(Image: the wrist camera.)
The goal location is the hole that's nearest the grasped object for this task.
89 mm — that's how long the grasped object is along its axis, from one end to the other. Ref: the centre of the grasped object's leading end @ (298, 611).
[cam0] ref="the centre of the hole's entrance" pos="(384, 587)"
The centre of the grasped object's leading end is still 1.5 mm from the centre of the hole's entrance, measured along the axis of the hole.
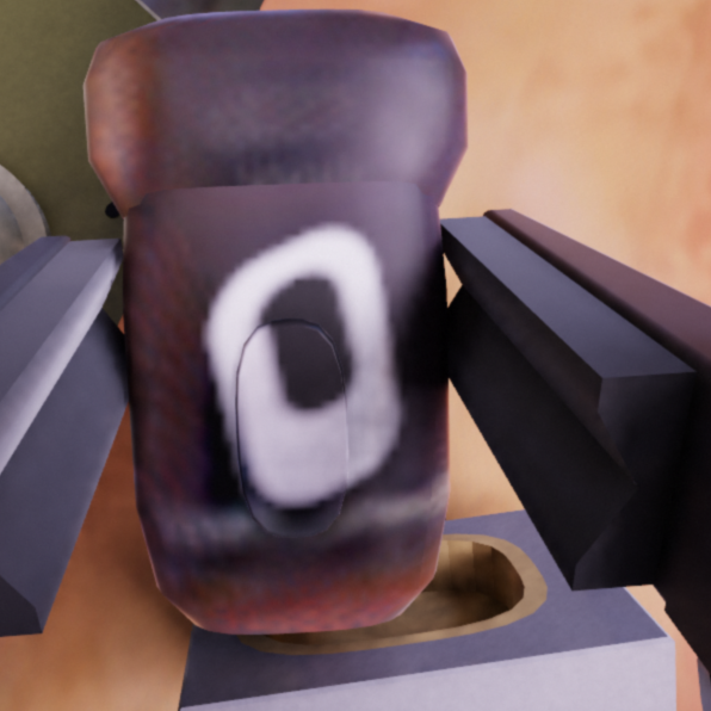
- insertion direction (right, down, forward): [0.13, 0.97, 0.20]
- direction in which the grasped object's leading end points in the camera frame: [0.04, 0.99, 0.10]
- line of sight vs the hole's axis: 57 deg
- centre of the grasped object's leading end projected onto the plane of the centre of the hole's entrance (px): (299, 620)
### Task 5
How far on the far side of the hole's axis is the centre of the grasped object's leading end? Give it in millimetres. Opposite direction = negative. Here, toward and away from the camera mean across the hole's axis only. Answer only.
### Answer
-6
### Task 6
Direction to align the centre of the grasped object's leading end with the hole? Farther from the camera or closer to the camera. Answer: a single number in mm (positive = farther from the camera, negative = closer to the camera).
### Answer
+6
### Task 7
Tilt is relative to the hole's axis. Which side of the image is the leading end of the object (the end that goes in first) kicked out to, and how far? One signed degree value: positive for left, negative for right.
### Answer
5°
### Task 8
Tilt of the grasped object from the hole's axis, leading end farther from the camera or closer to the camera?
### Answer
closer
